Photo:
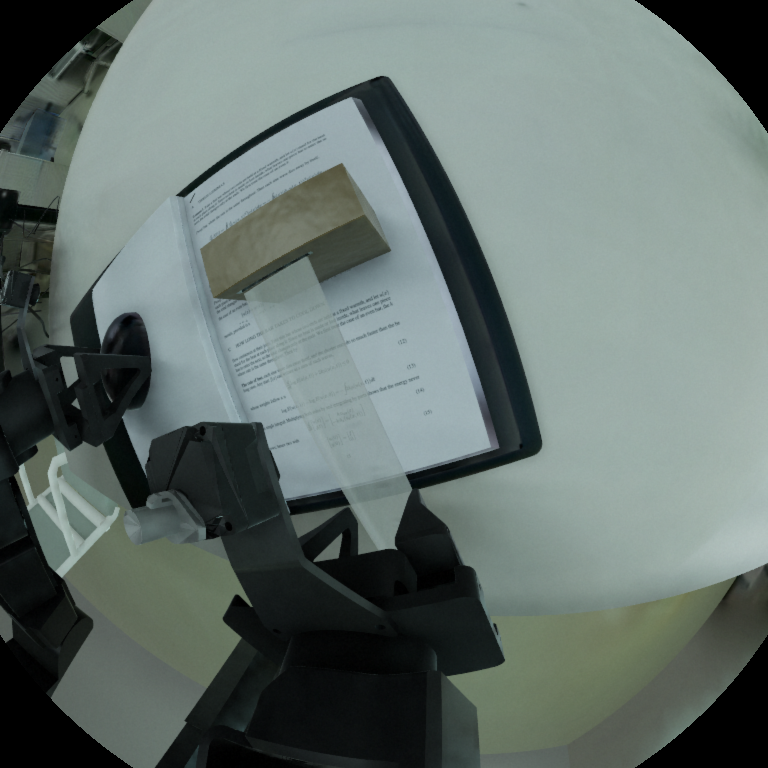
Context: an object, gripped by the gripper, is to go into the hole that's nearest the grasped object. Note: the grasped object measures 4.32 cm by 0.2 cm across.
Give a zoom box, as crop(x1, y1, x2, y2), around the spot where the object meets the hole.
crop(110, 190, 470, 550)
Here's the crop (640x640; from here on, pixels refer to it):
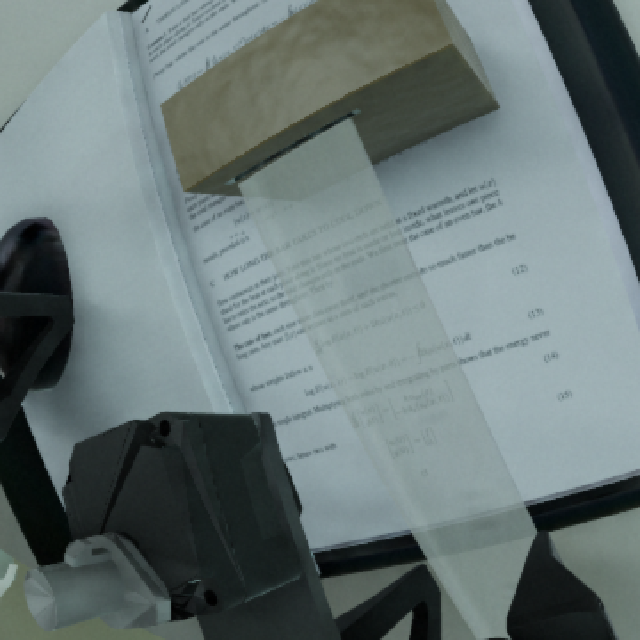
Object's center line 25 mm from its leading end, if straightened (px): (318, 229)
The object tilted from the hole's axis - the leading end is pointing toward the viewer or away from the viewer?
Toward
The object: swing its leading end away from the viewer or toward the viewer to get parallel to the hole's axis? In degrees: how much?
Away, 7 degrees
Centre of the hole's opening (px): (288, 148)
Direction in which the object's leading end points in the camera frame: [-0.39, -0.89, -0.25]
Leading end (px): (291, 152)
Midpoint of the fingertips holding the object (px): (487, 562)
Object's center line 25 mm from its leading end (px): (324, 228)
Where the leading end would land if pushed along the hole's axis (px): (289, 147)
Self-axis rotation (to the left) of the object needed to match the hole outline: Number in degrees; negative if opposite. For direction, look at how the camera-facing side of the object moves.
-6
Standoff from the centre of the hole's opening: 1.5 mm
